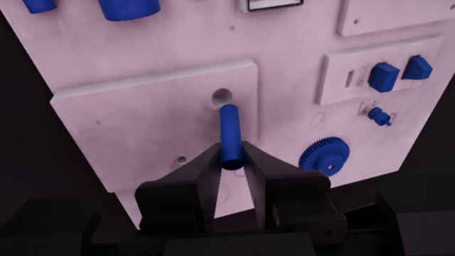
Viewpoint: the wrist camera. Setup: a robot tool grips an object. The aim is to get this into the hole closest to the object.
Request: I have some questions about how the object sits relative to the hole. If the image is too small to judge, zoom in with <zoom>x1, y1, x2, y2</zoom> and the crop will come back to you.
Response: <zoom>180, 60, 300, 180</zoom>
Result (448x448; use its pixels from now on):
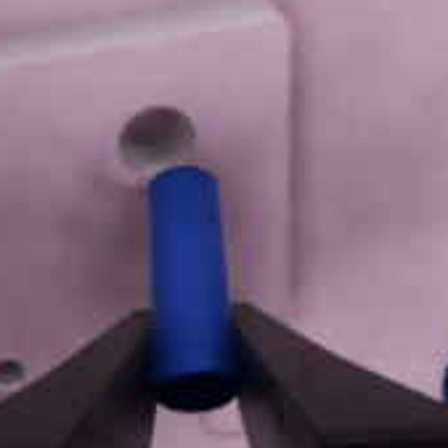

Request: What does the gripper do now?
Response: Tilt the object's rear end 15° right and 11° towards the camera, pivoting on its leading end. Move the object 1 mm left and 9 mm towards the camera. Then slide it straight in.

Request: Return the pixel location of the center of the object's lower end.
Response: [183, 189]

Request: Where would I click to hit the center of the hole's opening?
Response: [157, 142]

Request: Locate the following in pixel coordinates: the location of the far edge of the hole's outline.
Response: [170, 172]

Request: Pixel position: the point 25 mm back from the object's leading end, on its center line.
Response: [189, 282]

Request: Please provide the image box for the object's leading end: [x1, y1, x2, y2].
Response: [147, 164, 219, 213]

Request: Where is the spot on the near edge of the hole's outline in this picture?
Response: [143, 110]

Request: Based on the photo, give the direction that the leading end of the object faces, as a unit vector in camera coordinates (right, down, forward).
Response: [-0.04, -0.80, 0.61]

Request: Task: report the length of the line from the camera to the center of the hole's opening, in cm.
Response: 19.1 cm

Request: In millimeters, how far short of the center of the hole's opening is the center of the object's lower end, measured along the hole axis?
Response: 7 mm

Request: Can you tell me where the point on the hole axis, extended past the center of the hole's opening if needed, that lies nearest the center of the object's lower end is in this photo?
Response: [164, 159]

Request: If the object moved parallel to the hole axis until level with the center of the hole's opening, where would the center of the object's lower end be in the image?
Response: [175, 172]
